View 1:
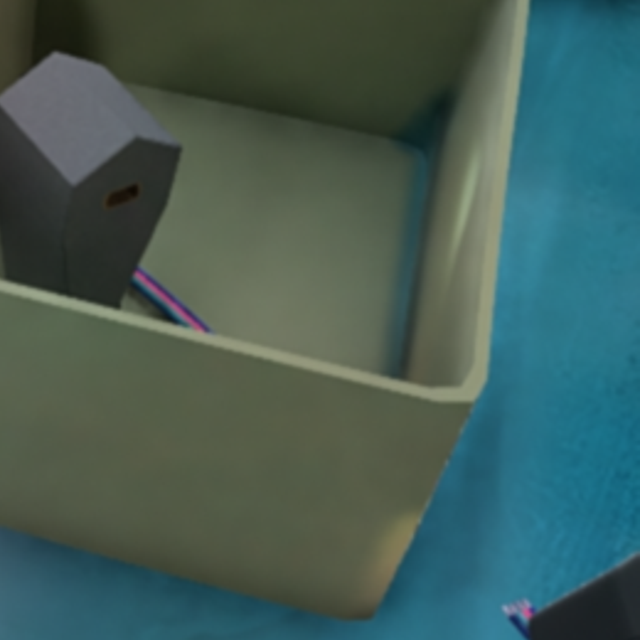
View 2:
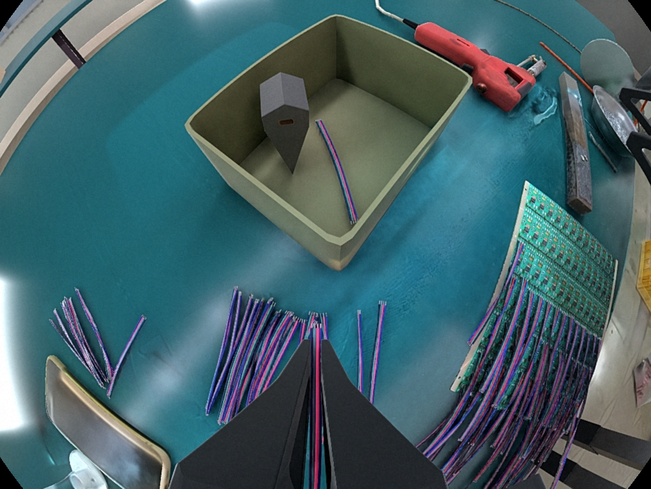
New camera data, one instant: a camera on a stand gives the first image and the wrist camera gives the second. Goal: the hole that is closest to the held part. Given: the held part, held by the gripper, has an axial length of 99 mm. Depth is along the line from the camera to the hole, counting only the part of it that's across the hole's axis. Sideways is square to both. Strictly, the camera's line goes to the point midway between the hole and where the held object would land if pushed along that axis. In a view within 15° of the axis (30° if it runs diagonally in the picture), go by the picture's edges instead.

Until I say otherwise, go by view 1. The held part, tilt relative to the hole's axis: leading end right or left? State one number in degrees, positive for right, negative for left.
+2
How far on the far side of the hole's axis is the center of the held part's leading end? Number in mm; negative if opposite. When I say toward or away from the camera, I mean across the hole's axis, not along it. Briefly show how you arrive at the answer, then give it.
View 1: leading end at (513, 603), hole at (122, 196)
View 2: leading end at (316, 323), hole at (286, 122)
Let g be the gap along the axis, d the offset away from view 1's camera, and s the offset to the right in view 1
s ≈ 1.7 mm
In view 1 it looks 90.7 mm out along the axis: 0.84 g + 0.54 d = 90.7
In view 2 it looks 0.0 mm across the axis (right is positive): 0.62 d + 0.78 s = 0.0
Solving: g = 109.4 mm, d = -2.1 mm
Final answer: -2.1
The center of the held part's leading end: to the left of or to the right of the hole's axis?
Right
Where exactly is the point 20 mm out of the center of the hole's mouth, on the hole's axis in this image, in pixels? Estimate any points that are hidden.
(181, 260)
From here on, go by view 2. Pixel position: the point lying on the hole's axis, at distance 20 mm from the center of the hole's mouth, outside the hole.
(289, 149)
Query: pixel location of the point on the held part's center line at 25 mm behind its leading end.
(314, 381)
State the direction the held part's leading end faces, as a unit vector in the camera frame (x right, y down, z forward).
[0.02, -0.90, 0.43]
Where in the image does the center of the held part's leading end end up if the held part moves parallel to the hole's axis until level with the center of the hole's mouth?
(285, 119)
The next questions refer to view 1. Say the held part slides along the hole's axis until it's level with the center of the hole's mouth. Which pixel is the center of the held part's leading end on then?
(124, 185)
